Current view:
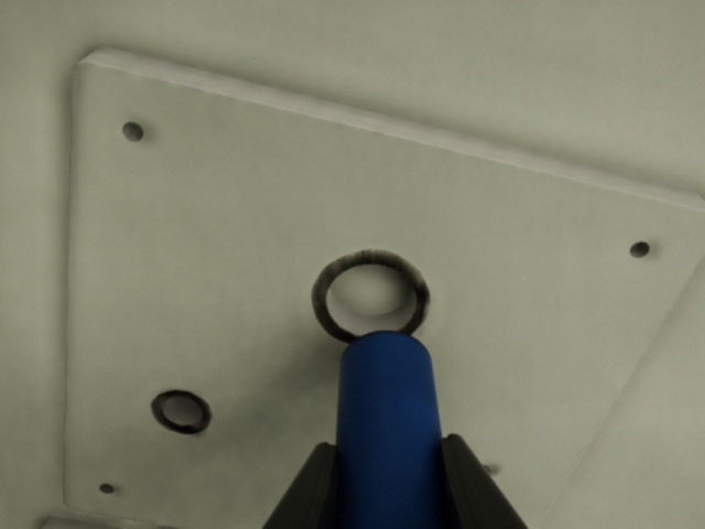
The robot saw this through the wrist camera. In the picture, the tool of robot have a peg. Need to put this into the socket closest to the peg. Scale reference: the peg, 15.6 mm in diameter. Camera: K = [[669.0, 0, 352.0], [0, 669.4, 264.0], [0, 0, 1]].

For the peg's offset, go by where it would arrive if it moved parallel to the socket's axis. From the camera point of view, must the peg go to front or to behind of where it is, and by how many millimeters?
To front, 1.5 mm

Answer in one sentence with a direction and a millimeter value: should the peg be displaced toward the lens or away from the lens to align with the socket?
It should be displaced 1.5 mm toward the lens.

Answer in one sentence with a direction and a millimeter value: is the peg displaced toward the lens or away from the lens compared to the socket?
It is displaced 1.5 mm away from the lens.

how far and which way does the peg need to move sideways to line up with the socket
2.4 mm left

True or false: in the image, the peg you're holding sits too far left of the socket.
False

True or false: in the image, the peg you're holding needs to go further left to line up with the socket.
True
